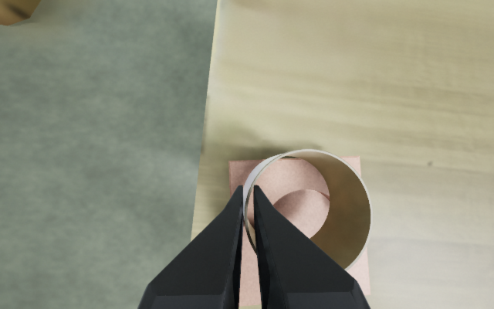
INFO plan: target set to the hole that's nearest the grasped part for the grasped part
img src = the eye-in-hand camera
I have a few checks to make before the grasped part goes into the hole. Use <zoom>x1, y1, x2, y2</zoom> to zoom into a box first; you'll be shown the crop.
<zoom>150, 69, 390, 309</zoom>
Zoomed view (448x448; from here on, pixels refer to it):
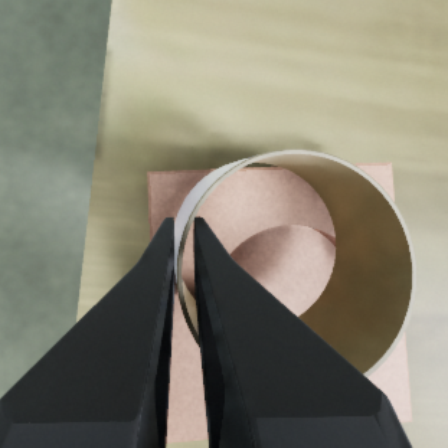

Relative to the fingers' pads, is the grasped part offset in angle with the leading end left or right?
left

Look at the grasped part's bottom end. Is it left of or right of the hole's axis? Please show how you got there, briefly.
Leading end at (256, 244), hole at (293, 310)
Gap along the axis ≈ 3.2 mm
Pushed straight in, it lands at (254, 242)
Its miss has a component of 37.1 px left
Scale that way ≈ 2.05 px/mm
Offset = 37.1 / 2.05 = 18.1 mm
=> left

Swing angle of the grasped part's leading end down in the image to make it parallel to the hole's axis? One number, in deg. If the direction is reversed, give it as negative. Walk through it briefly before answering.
Leading end at (256, 244)
30 mm back along its center line: (279, 258)
If it were straight, that would be at (279, 259)
The difference has a component of 1.1 px up in the image
At about 2.68 px/mm, that's 1.1 / 2.68 = 0.4 mm
Its rear end leans asin(0.4 / 30) = 1° that way, so its leading end points down in the image
=> -1

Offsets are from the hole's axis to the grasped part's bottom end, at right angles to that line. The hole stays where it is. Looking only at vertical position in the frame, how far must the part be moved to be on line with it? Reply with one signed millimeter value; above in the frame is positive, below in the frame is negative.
-32.2 mm

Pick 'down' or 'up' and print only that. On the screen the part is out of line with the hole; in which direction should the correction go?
down
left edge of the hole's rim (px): (208, 312)
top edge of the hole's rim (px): (291, 225)
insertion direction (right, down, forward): [-0.05, 0.06, 1.00]
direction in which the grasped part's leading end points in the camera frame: [-0.06, 0.08, 1.00]
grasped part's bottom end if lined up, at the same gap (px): (295, 313)
